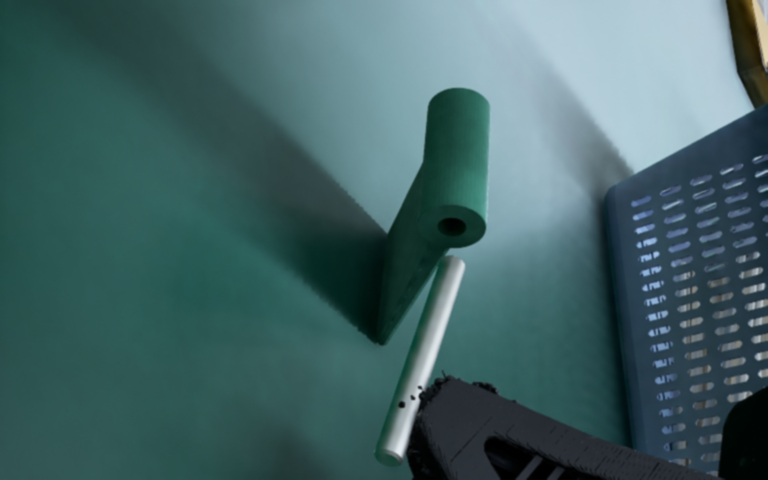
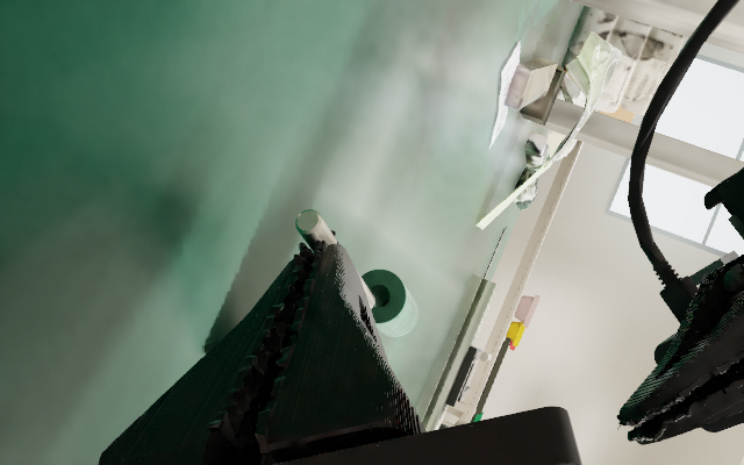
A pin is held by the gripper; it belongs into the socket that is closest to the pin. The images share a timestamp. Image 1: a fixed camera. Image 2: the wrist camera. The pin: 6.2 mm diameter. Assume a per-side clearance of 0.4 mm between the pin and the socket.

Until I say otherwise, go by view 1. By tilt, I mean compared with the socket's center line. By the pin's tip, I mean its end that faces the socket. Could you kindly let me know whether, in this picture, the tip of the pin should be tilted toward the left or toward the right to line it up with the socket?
The tip should be tilted toward the left.
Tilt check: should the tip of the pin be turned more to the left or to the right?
left
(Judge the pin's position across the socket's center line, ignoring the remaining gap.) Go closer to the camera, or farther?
Closer.
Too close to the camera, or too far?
Too far.
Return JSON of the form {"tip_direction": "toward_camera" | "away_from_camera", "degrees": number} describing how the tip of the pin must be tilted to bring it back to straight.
{"tip_direction": "toward_camera", "degrees": 3}
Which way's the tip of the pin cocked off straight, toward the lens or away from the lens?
Away
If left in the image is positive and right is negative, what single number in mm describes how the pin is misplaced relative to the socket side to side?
-0.8 mm
